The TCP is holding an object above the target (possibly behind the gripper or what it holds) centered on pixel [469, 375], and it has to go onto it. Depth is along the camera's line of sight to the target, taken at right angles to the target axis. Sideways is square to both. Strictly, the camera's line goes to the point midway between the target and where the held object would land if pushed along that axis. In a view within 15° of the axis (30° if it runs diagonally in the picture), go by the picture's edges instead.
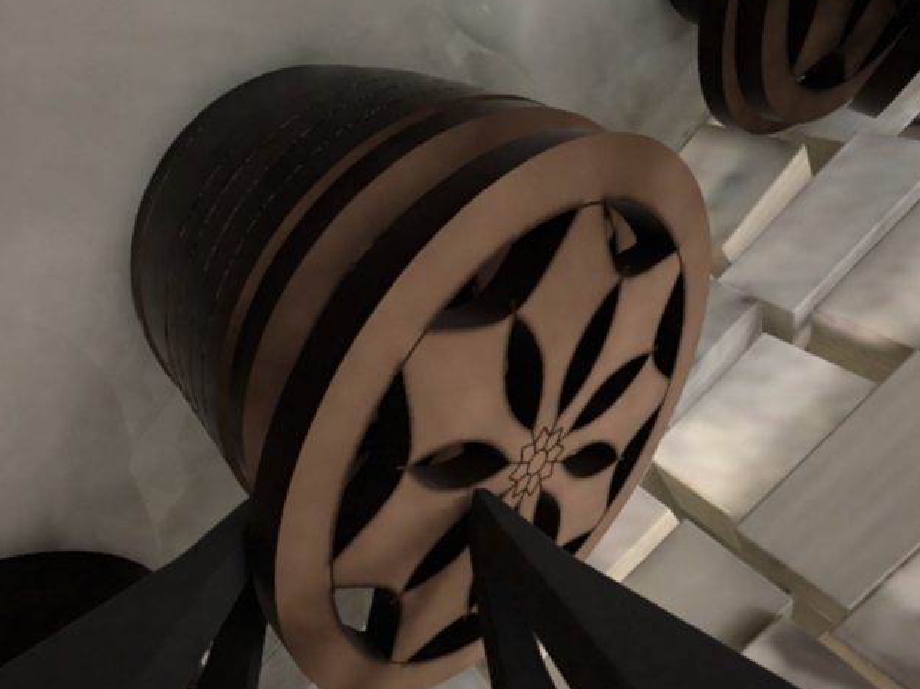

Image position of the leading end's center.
[504, 443]
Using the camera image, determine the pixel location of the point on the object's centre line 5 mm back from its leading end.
[521, 452]
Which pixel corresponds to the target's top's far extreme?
[548, 445]
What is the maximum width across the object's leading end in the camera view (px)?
604 px
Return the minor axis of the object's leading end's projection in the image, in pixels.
327 px
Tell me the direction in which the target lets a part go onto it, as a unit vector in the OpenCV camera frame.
[-0.50, -0.55, 0.67]
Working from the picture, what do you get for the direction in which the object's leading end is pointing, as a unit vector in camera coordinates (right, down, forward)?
[-0.58, -0.42, 0.70]
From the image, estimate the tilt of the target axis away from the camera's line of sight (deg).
55°
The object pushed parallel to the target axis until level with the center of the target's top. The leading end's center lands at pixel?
[437, 385]
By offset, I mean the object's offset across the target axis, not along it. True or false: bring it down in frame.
False
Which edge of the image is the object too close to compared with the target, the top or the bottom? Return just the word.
bottom
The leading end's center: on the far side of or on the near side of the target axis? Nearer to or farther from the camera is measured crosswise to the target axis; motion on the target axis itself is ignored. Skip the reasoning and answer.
near side
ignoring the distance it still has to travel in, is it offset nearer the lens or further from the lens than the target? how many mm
nearer the lens, 9 mm
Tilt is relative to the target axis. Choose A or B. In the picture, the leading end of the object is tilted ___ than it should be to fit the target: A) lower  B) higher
A
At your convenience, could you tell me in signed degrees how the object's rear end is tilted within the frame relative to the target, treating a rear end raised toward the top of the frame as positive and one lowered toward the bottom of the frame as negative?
+9°
